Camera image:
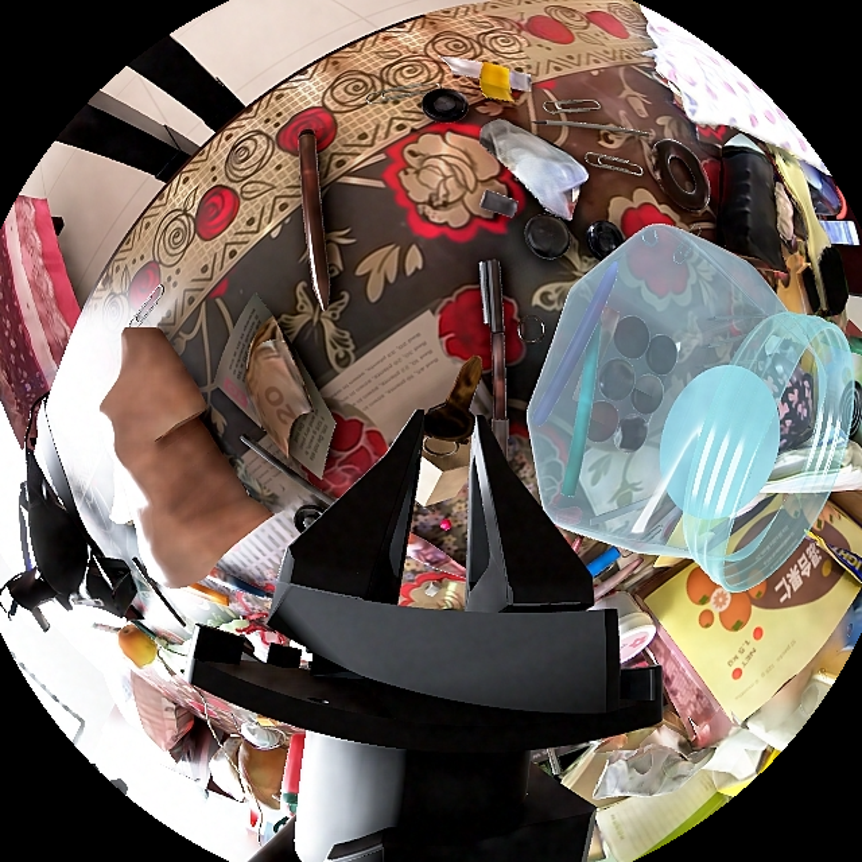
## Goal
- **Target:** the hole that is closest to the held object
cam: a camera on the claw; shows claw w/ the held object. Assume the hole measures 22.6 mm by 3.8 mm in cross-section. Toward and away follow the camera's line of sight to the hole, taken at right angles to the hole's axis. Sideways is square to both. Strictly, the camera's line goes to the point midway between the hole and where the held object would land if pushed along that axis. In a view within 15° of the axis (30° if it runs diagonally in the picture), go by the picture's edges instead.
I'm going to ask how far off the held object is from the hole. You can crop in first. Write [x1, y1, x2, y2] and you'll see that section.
[350, 340, 520, 510]
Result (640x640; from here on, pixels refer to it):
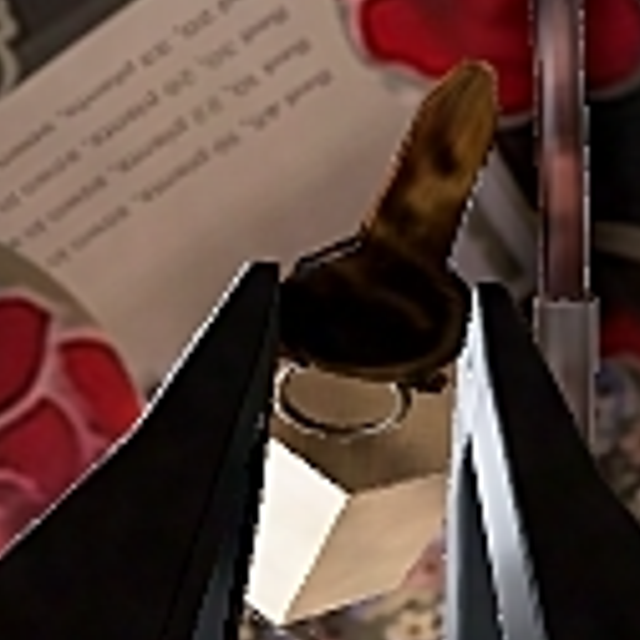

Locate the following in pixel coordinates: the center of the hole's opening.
[360, 365]

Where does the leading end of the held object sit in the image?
[324, 433]

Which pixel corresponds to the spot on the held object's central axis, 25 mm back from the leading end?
[383, 296]

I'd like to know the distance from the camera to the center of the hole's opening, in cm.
14.9 cm

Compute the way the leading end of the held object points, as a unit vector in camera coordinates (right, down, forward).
[-0.22, 0.60, 0.77]

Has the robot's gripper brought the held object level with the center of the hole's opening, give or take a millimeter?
yes

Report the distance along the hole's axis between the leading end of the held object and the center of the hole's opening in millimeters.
0 mm

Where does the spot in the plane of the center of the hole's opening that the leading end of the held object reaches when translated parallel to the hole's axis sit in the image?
[323, 436]

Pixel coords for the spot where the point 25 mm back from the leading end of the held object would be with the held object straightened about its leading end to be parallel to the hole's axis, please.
[384, 301]

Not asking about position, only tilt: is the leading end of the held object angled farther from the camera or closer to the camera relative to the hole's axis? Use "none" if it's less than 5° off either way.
none

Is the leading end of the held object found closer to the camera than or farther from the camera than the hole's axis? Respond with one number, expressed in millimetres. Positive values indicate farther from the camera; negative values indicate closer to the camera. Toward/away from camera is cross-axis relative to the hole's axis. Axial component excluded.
-12

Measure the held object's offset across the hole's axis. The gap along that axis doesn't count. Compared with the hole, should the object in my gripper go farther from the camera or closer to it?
It should go farther from the camera.

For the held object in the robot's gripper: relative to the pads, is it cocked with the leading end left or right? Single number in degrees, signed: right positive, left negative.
-10.9
